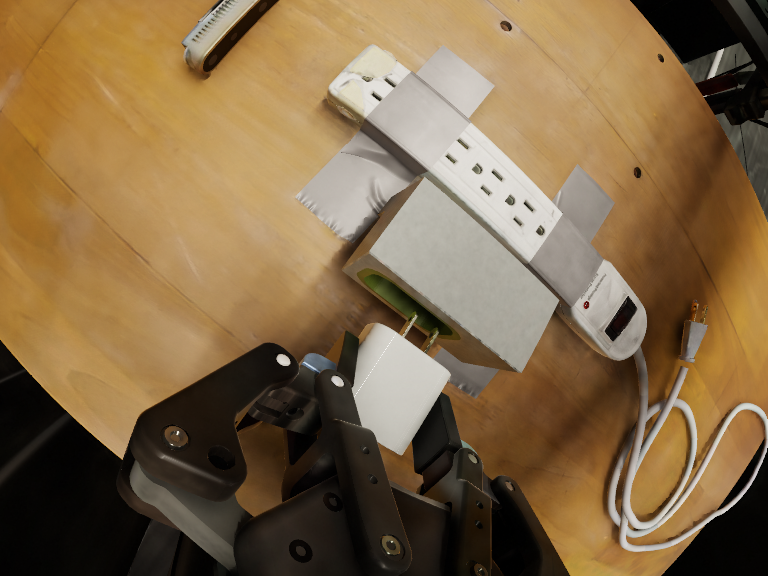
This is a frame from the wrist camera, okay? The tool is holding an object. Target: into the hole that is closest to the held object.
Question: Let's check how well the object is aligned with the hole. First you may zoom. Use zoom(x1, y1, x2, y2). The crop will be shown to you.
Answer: zoom(340, 210, 560, 430)
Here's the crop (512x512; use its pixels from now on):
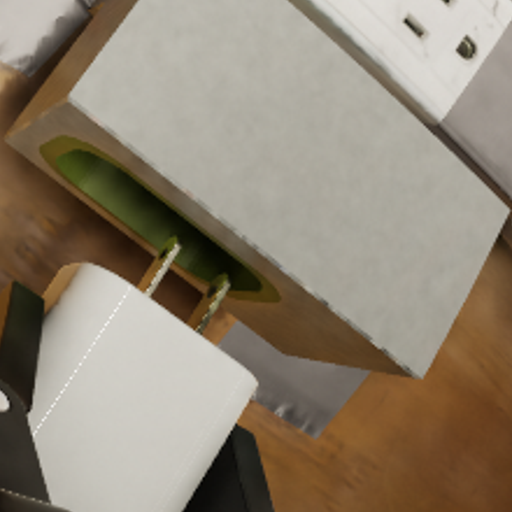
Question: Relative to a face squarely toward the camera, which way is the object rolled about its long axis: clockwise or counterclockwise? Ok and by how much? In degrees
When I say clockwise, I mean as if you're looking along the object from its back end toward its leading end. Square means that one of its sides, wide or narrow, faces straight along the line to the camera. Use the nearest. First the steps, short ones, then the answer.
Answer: Across its leading end, its midline runs from (174, 236) to (228, 277)
Square to the camera, that would run from (171, 238) to (232, 276)
So it's rolled about 19° clockwise
Final answer: 19° clockwise
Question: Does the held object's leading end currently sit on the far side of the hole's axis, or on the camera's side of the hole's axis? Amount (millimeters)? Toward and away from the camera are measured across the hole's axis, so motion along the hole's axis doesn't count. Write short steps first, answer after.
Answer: Leading end at (202, 257), hole at (157, 224)
Gap along the axis ≈ 1.0 mm
Pushed straight in, it lands at (204, 253)
Its miss has a component of 2.7 px towards the camera
Scale that way ≈ 1.21 px/mm
Offset = 2.7 / 1.21 = 2.2 mm
Final answer: 2.2 mm to the camera's side
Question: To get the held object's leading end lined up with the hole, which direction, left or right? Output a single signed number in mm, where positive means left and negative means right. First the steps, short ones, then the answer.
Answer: Leading end at (202, 257), hole at (157, 224)
Gap along the axis ≈ 1.0 mm
Pushed straight in, it lands at (204, 253)
Its miss has a component of 55.5 px right
Scale that way ≈ 5.05 px/mm
Offset = 55.5 / 5.05 = 11.0 mm
Final answer: 11.0
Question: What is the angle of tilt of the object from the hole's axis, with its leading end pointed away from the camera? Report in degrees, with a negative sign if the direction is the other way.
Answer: 4
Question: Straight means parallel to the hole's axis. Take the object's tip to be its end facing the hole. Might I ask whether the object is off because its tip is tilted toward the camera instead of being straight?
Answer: No
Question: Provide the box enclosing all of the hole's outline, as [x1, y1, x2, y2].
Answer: [55, 149, 261, 291]
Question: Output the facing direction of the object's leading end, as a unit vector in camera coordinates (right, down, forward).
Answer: [0.53, -0.79, 0.31]
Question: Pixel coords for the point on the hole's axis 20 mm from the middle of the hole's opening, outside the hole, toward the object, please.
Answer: (101, 307)
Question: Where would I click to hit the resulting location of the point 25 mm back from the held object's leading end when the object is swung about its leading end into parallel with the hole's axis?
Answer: (131, 363)
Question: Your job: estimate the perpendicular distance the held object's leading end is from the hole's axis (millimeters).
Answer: 11.2
